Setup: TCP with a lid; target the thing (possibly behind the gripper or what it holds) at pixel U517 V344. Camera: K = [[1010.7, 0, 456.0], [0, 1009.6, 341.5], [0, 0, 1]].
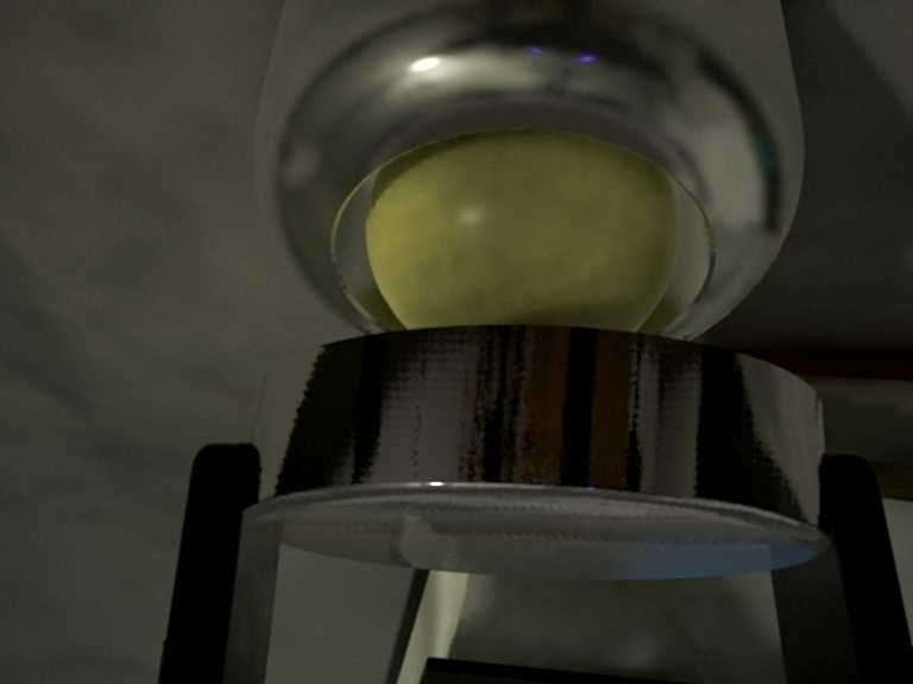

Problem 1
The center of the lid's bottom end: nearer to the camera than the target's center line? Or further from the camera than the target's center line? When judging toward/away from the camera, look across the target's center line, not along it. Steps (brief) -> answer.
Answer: Leading end at (532,417), target at (517,344)
Gap along the axis ≈ 12.6 mm
Pushed straight on, it lands at (534,328)
Its miss has a component of 16.5 px nearer to the camera
Scale that way ≈ 4.54 px/mm
Offset = 16.5 / 4.54 = 3.6 mm
Answer: Nearer
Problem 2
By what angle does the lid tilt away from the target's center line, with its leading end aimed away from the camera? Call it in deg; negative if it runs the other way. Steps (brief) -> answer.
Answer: If it were straight, the lid would be seen about 60° from end-on
It's seen about 75° from end-on
Its rear end leans 75 - 60 = 15° further from the camera, so its leading end points nearer to the camera
Answer: -15
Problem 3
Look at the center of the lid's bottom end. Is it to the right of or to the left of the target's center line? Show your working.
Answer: Leading end at (532,417), target at (517,344)
Gap along the axis ≈ 12.6 mm
Pushed straight on, it lands at (534,328)
Its miss has a component of 16.9 px to the right
Scale that way ≈ 8.05 px/mm
Offset = 16.9 / 8.05 = 2.1 mm
Answer: Right
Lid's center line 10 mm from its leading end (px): (530,503)
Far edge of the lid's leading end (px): (529,473)
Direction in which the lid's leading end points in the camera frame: [0.05, -0.95, 0.32]
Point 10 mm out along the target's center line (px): (515,413)
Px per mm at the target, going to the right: 7.9
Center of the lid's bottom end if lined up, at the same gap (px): (514,432)
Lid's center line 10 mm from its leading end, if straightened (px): (531,496)
